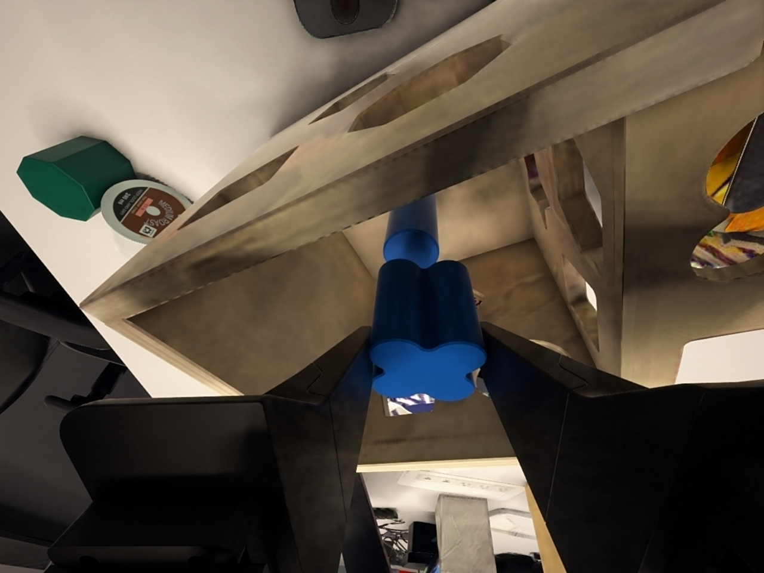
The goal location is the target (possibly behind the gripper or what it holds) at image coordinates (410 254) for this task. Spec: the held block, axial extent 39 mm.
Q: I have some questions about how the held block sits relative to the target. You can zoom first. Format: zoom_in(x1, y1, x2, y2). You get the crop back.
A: zoom_in(320, 120, 610, 410)
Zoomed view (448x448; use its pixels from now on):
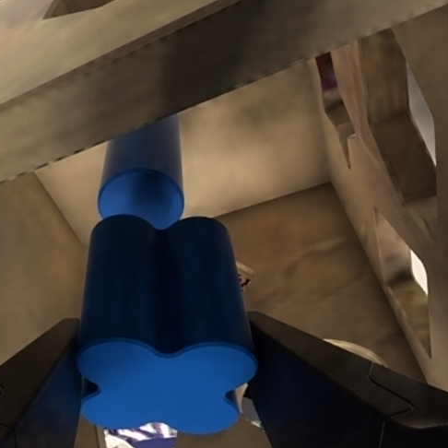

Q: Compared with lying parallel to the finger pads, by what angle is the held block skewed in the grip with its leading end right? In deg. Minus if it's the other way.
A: +4

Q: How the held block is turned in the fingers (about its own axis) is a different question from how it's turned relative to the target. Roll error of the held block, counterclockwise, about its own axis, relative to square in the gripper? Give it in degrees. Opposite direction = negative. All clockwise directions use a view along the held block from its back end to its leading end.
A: -3

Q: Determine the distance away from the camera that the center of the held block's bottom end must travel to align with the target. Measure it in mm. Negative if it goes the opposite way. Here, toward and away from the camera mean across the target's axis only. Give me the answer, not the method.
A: +3.2

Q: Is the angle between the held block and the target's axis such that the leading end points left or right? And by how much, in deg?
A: 2° left

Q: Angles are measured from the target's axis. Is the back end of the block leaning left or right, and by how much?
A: Right, 2°

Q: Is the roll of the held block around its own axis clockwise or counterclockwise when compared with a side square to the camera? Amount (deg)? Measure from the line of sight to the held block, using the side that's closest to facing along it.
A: 5° clockwise

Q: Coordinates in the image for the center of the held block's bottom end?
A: (156, 265)

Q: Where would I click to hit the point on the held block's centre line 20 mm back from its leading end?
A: (158, 322)

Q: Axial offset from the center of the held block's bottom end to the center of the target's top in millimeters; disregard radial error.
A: 31.1 mm

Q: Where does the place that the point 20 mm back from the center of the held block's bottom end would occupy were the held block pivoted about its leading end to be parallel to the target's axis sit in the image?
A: (156, 322)

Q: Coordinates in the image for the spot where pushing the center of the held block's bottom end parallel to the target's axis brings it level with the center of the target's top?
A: (157, 199)
